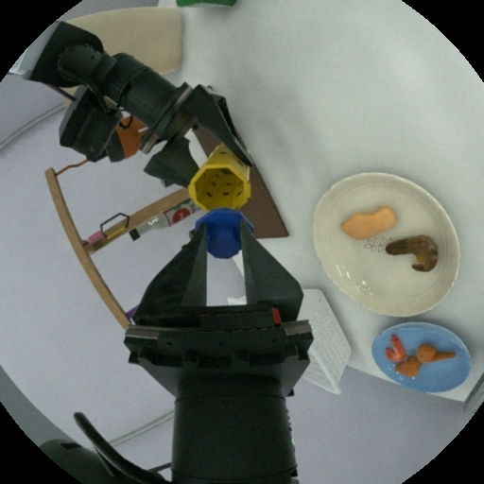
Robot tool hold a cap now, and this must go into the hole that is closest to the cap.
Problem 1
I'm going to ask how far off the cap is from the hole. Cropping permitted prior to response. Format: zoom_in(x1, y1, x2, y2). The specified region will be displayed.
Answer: zoom_in(160, 120, 320, 280)
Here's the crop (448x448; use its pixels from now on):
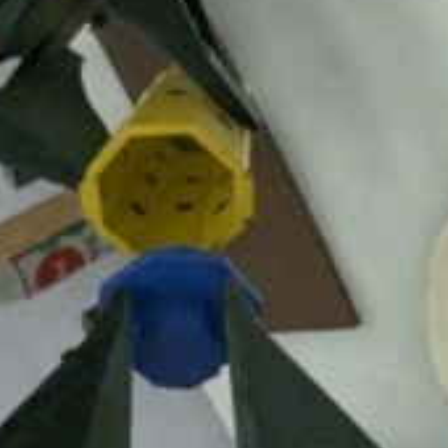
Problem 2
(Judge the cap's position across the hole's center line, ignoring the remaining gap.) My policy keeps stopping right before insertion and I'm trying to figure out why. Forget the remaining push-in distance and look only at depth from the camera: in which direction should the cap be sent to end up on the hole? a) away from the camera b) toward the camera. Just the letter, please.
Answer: b
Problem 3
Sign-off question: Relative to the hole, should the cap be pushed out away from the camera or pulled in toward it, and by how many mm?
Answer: In toward the camera, 25.3 mm
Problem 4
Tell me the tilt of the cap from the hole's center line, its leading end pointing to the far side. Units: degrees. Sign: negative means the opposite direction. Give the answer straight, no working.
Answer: -4
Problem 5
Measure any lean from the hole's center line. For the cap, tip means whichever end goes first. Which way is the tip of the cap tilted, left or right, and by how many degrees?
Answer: Left, 9 degrees
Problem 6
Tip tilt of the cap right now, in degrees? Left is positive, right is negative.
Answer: +9°
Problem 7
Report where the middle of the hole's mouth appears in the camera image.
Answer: (165, 199)
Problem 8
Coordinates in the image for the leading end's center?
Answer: (177, 290)
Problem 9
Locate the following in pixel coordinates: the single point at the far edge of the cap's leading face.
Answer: (165, 332)
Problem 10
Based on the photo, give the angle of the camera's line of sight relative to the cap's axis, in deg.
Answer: 40
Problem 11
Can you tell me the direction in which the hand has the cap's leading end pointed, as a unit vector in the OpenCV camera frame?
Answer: [-0.08, -0.71, 0.70]
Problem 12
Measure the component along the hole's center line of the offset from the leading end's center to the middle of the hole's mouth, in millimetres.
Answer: 7.1
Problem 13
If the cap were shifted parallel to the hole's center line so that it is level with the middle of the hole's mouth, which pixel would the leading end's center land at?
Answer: (180, 278)
